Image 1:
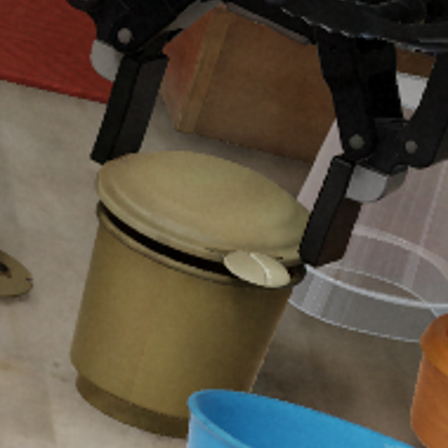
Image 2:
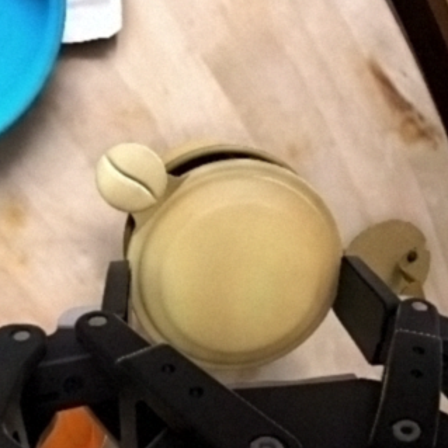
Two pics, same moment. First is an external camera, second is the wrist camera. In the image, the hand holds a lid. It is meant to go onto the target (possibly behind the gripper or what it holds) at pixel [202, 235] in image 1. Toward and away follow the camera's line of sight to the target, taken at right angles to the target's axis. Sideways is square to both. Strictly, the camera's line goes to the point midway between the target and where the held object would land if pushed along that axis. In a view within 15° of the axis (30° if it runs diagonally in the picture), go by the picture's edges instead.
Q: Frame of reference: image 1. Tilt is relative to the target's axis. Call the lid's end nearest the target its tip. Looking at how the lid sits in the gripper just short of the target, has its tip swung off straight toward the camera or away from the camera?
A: Its tip has swung 5.0° away from the camera.
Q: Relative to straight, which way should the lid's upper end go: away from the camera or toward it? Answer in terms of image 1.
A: Its upper end should go away from the camera.
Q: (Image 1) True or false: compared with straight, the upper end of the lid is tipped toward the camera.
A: True
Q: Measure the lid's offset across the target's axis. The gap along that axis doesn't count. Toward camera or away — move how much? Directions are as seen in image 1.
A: 6.5 mm toward the camera.
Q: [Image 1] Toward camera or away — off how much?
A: 6.5 mm away from the camera.
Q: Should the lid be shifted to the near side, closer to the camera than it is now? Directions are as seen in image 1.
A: Yes
